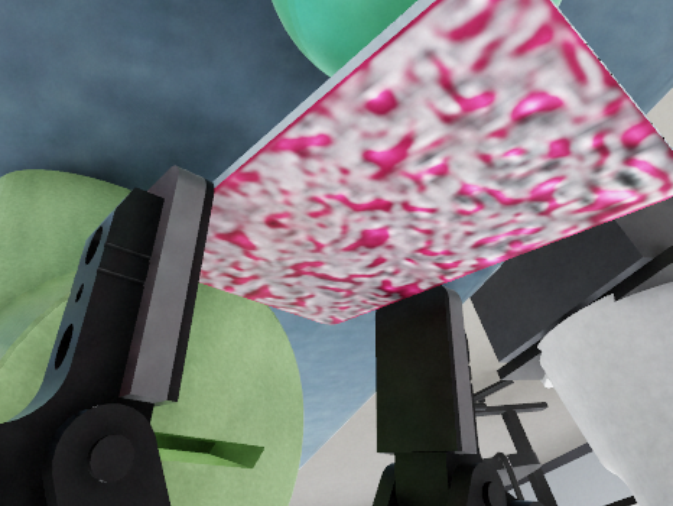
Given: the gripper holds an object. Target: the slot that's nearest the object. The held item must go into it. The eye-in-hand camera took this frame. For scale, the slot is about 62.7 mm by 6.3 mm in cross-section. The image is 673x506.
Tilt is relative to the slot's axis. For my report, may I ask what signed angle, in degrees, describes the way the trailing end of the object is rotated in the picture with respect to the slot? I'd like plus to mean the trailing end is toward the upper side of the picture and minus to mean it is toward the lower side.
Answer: +15°
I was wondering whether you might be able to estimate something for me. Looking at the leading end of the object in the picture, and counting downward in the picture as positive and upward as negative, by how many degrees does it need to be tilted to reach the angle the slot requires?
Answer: -15°
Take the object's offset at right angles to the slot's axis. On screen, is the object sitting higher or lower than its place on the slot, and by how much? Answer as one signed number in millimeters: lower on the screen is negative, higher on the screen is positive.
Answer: +40.2 mm
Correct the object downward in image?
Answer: Yes
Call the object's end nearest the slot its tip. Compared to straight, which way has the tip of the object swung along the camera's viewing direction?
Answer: Away from the camera
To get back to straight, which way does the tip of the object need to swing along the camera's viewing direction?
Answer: Toward the camera
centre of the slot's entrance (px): [175, 448]
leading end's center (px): [246, 291]
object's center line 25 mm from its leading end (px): [310, 256]
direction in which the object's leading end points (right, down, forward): [-0.64, 0.39, 0.66]
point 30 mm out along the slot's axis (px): [250, 474]
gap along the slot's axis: 20.5 mm
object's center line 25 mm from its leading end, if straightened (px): [320, 288]
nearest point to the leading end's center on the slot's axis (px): [223, 465]
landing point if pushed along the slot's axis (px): [199, 293]
